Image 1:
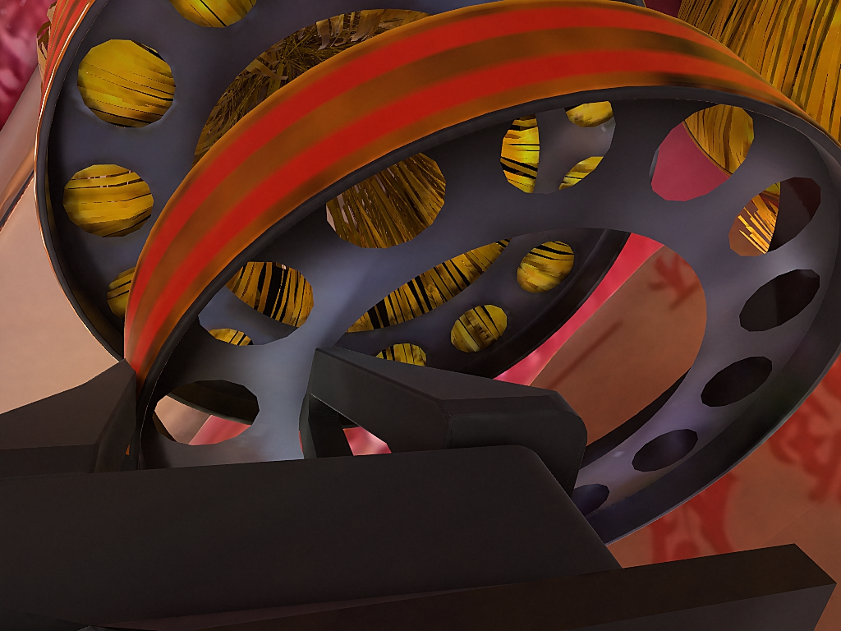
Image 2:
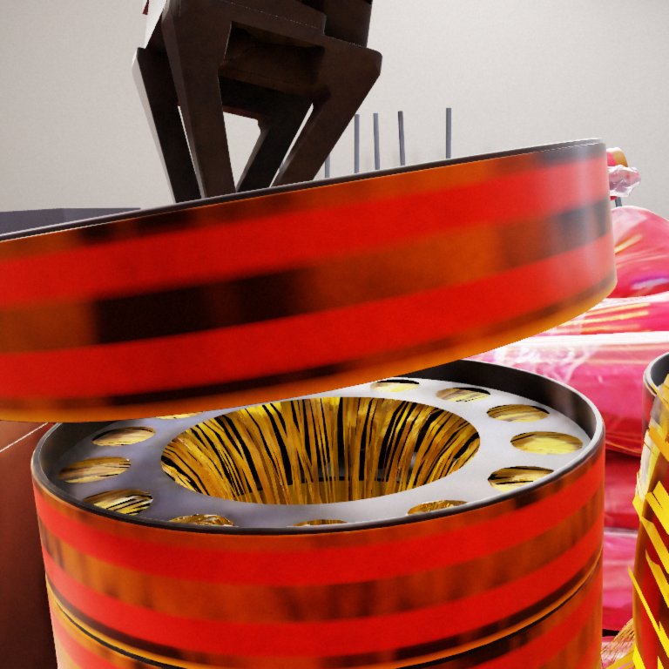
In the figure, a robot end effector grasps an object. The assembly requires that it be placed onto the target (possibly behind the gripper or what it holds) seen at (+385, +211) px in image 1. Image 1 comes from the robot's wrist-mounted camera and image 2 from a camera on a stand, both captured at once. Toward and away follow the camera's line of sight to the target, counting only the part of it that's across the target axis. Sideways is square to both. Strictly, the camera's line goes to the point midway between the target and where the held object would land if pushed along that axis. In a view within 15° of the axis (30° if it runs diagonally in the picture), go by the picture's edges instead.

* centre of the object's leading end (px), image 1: (478, 327)
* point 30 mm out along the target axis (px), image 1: (421, 277)
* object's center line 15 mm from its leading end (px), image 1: (499, 372)
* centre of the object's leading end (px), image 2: (289, 314)
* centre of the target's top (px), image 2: (319, 408)
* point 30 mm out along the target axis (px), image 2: (313, 313)
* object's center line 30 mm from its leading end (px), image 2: (269, 203)
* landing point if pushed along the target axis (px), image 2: (297, 431)
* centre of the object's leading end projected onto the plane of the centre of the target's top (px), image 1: (435, 254)
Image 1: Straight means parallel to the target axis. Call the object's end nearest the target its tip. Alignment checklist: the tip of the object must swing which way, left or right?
left
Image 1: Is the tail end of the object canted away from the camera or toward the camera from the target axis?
away
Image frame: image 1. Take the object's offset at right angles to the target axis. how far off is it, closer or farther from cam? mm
farther, 21.3 mm
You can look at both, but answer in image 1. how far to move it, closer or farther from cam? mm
closer, 21.3 mm
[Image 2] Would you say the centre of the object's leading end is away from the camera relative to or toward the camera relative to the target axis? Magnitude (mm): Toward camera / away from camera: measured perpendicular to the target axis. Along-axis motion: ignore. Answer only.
toward, 21.0 mm
